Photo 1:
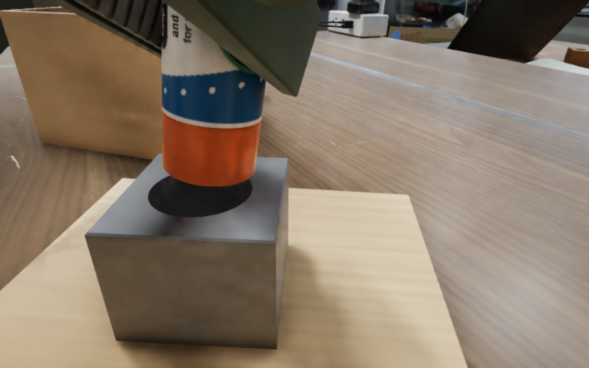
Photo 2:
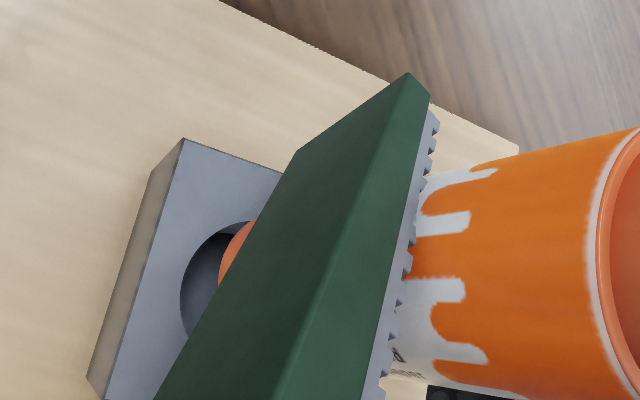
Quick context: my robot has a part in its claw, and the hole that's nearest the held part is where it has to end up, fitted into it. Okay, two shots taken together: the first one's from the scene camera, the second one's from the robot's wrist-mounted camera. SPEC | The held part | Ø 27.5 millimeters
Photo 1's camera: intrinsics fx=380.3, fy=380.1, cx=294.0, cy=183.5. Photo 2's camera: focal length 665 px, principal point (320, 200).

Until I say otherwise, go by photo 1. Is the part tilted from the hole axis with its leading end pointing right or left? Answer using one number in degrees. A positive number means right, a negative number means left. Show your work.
Leading end at (210, 165)
30 mm back along its center line: (216, 64)
If it were straight, that would be at (199, 63)
The difference has a component of 16.0 px right
At about 3.83 px/mm, that's 16.0 / 3.83 = 4.2 mm
Its back end leans asin(4.2 / 30) = 8° that way, so its leading end points left
So: -8

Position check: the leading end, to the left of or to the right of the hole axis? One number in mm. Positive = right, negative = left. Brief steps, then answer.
Leading end at (210, 165), hole at (201, 189)
Gap along the axis ≈ 6.4 mm
Pushed straight in, it lands at (211, 184)
Its miss has a component of 10.7 px right
Scale that way ≈ 3.35 px/mm
Offset = 10.7 / 3.35 = 3.2 mm
So: +3.2

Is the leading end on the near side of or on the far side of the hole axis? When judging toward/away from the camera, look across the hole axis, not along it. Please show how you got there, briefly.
Photo 1: leading end at (210, 165), hole at (201, 189)
Photo 2: leading end at (284, 283), hole at (258, 298)
Let g be the gap along the axis, d the offset away from photo 1's camera, and s the offset to the right in photo 1
s ≈ 3.2 mm
In photo 1 it looks 6.9 mm out along the axis: 0.88 g + 0.47 d - 0.01 s = 6.9
In photo 2 it looks -2.8 mm across the axis (down is positive): -1.0 d - 0.04 s = -2.8
Solving: g = 6.5 mm, d = 2.7 mm
So: far side

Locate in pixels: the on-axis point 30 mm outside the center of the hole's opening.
(190, 90)

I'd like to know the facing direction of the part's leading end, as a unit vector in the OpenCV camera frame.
[-0.15, 0.88, 0.44]

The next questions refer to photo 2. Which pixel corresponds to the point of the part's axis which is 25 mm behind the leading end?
(359, 281)

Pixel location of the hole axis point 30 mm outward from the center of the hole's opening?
(318, 298)

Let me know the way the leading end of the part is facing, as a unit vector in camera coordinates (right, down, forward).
[-0.52, 0.12, 0.85]

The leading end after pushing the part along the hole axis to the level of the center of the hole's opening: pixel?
(273, 284)

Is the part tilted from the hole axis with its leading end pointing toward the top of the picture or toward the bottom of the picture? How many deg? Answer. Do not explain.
up, 1 degree

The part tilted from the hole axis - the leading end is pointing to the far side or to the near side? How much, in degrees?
near side, 8 degrees

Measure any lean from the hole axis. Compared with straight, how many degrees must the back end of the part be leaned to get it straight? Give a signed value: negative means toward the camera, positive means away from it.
-8°
